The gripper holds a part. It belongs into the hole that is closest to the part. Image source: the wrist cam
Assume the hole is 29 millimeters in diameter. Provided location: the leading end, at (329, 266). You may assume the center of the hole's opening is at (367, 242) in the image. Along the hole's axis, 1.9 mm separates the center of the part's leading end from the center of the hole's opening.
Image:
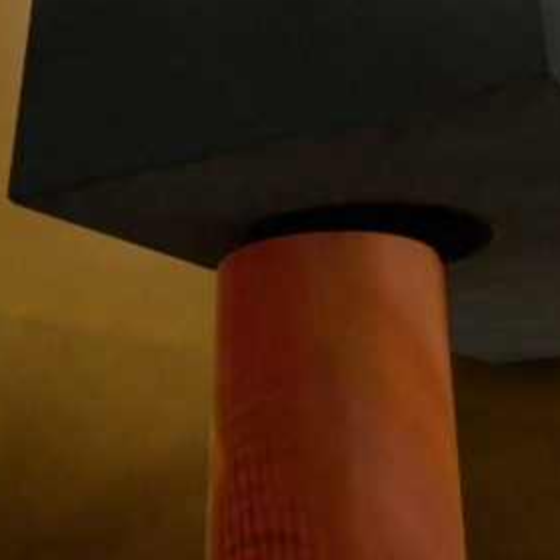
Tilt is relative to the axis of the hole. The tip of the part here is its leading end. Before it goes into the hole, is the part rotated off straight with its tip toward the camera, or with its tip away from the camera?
It's rotated with its tip away from the camera.

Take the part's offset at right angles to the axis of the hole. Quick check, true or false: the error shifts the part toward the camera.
False

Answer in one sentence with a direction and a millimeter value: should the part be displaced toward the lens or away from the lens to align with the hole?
It should be displaced 3 mm toward the lens.

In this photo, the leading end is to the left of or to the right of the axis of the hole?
Left
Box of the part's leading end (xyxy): [215, 230, 441, 296]
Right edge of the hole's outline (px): (494, 237)
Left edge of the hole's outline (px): (240, 247)
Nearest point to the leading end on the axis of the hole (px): (368, 259)
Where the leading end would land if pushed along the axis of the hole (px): (328, 249)
